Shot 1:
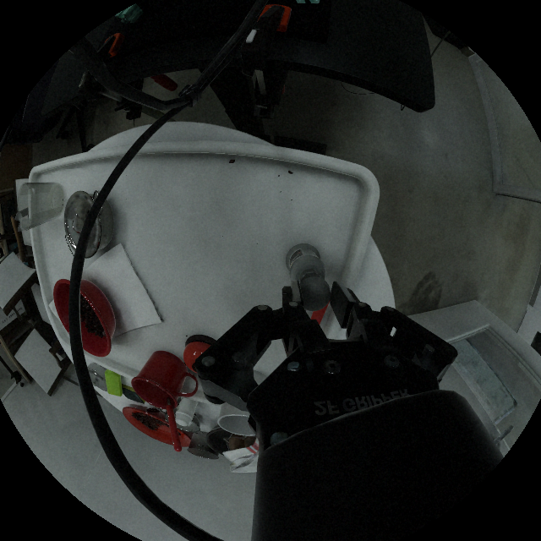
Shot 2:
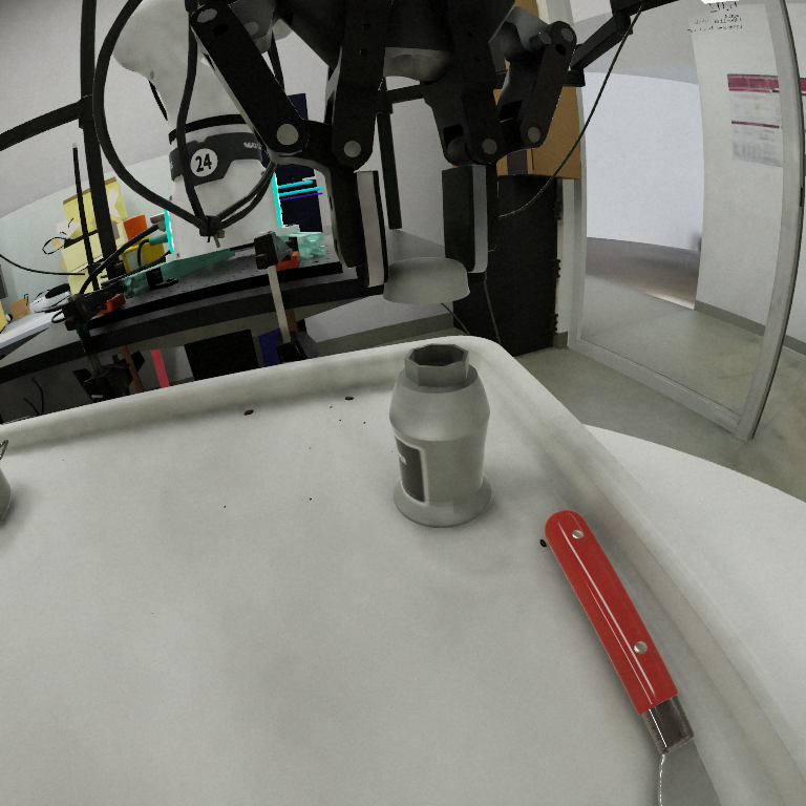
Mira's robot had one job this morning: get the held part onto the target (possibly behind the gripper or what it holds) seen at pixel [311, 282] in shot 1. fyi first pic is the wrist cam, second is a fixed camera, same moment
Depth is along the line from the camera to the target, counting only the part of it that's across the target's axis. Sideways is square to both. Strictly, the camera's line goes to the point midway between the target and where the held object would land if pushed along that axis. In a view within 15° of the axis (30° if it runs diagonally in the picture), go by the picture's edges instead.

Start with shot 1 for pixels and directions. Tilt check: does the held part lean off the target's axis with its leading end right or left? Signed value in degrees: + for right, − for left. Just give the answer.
0
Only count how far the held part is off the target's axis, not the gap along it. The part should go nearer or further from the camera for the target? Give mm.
Further, 1.6 mm.
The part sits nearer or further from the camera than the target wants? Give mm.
Nearer, 1.6 mm.
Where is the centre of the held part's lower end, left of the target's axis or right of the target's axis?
left
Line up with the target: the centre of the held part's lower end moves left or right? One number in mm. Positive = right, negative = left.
+1.7
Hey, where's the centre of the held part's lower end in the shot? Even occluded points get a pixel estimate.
x=313, y=292
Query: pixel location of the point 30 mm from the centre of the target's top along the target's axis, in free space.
x=316, y=297
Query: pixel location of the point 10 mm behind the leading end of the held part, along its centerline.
x=315, y=298
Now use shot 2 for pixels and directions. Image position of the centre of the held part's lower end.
x=426, y=292
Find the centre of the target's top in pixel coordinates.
x=436, y=354
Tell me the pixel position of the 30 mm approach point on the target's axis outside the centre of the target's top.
x=432, y=273
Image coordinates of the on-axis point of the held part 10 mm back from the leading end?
x=424, y=264
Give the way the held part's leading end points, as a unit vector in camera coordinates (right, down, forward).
[0.07, 0.87, 0.50]
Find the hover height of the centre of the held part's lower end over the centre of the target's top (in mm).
23.5
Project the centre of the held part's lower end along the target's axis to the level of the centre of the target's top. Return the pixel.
x=430, y=355
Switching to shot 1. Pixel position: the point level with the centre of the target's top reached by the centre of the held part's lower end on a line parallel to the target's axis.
x=309, y=281
